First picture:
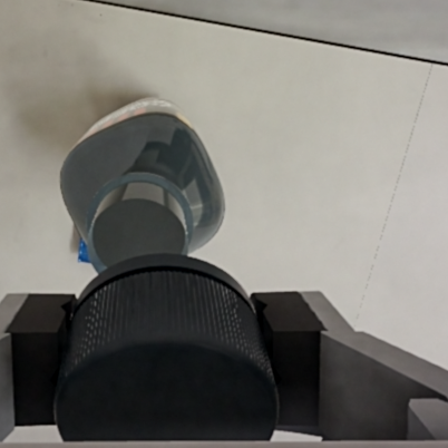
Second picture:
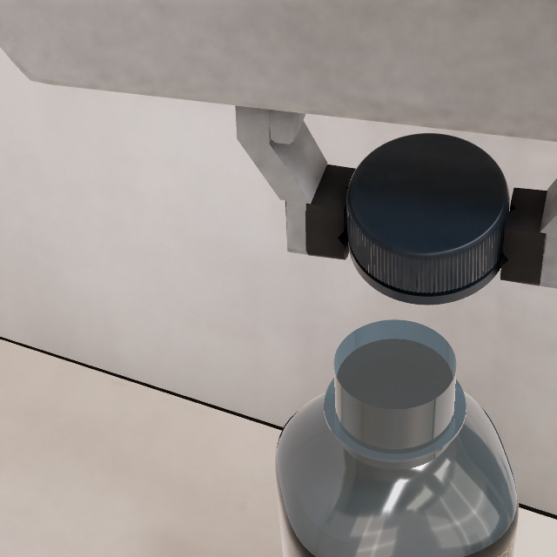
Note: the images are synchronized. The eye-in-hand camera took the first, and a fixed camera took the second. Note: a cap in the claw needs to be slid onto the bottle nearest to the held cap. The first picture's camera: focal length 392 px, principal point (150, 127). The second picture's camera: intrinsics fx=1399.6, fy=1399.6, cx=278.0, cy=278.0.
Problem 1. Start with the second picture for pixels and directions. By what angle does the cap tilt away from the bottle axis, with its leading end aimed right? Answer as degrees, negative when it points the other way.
1
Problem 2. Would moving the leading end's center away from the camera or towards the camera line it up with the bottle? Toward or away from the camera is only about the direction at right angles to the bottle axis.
Towards
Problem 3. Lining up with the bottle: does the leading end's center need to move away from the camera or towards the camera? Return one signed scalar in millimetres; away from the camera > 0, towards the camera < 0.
-1.8
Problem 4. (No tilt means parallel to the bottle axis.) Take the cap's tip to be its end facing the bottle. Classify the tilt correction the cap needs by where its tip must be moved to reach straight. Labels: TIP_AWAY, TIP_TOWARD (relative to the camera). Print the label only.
TIP_TOWARD
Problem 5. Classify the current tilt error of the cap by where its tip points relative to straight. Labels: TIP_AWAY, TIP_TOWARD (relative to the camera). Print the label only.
TIP_AWAY
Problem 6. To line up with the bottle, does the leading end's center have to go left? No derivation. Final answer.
Yes
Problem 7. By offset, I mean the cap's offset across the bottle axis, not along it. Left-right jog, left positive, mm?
8.0 mm
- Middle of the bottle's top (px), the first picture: (137, 246)
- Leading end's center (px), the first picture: (163, 329)
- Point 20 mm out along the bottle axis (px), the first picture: (134, 282)
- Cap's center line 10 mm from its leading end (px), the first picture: (164, 373)
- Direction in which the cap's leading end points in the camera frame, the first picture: [0.00, -0.35, 0.94]
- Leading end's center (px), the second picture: (427, 240)
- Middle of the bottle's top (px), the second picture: (394, 363)
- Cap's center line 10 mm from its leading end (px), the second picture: (427, 214)
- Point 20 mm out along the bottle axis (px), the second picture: (395, 309)
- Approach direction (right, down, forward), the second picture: [0.06, 0.72, 0.69]
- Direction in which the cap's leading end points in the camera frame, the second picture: [0.09, 0.59, 0.80]
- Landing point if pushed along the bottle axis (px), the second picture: (425, 358)
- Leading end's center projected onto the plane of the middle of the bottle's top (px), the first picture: (161, 237)
